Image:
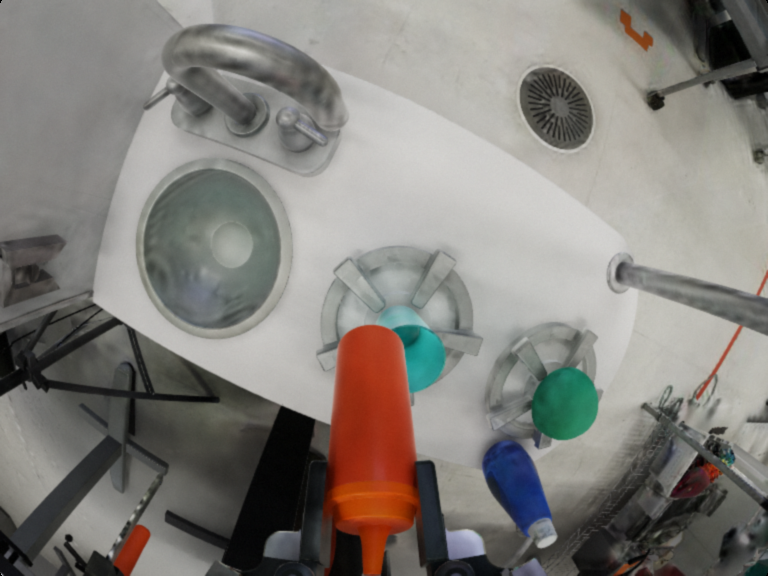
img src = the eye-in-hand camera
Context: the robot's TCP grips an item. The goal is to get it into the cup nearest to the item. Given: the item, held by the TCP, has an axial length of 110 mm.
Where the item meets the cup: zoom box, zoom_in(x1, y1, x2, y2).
zoom_in(130, 100, 580, 550)
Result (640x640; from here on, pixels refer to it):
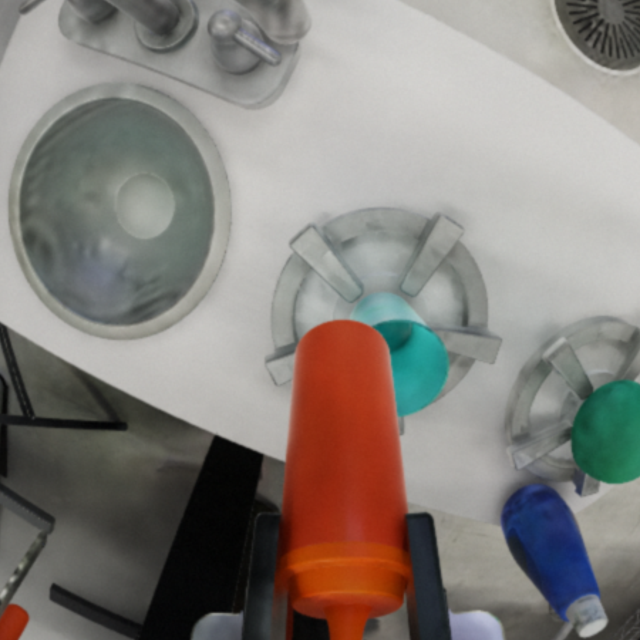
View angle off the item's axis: 39.6°
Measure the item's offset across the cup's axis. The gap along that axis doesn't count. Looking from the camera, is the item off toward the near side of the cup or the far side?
Near side
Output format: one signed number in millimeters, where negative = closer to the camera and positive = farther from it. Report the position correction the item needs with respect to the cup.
24.4
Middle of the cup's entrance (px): (396, 370)
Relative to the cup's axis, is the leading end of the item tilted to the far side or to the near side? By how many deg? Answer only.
17.1° to the near side
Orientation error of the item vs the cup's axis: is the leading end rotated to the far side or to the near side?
Near side
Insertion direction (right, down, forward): [-0.06, -0.20, 0.98]
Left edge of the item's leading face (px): (296, 363)
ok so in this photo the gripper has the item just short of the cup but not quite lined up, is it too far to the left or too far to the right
too far to the left
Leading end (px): (342, 356)
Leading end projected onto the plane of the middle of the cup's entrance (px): (340, 329)
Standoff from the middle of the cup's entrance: 30.4 mm
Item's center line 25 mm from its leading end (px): (344, 404)
